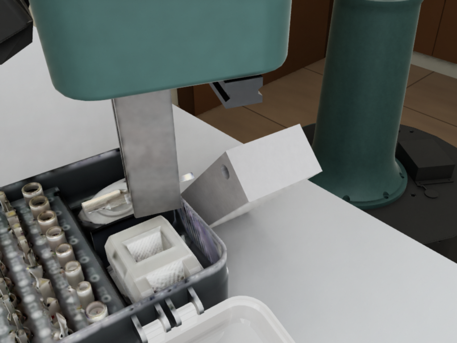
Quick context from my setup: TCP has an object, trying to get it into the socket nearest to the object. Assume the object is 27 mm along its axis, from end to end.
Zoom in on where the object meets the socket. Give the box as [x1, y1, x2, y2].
[160, 90, 260, 190]
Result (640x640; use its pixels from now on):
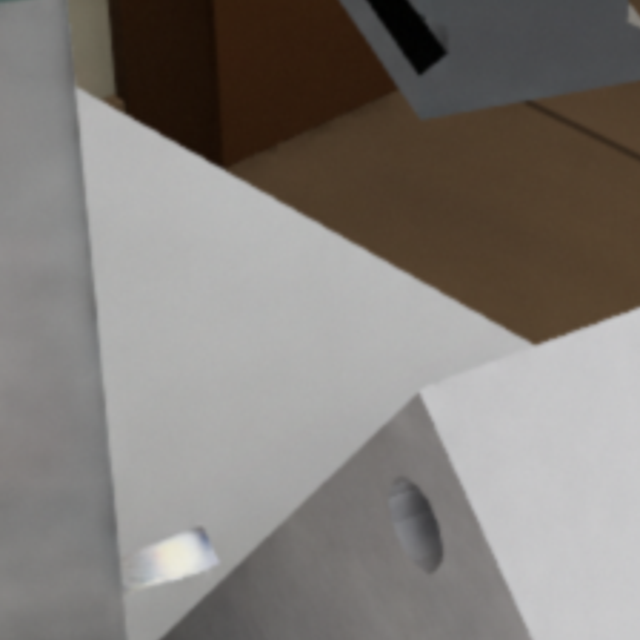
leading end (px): [209, 543]
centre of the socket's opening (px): [415, 524]
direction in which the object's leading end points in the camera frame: [0.93, -0.36, 0.11]
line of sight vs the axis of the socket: 65°
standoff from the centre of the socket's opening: 12.9 mm
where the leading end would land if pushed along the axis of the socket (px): [390, 474]
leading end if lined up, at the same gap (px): [234, 594]
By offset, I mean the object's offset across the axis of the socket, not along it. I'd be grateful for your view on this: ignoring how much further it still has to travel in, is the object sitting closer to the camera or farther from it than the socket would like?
farther
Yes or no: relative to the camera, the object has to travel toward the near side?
Yes
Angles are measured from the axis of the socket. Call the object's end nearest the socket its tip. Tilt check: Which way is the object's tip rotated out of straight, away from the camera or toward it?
The tip is rotated 19° toward the camera.
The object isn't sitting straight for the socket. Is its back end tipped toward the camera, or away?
Away
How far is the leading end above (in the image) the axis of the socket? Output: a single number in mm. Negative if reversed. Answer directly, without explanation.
3.5
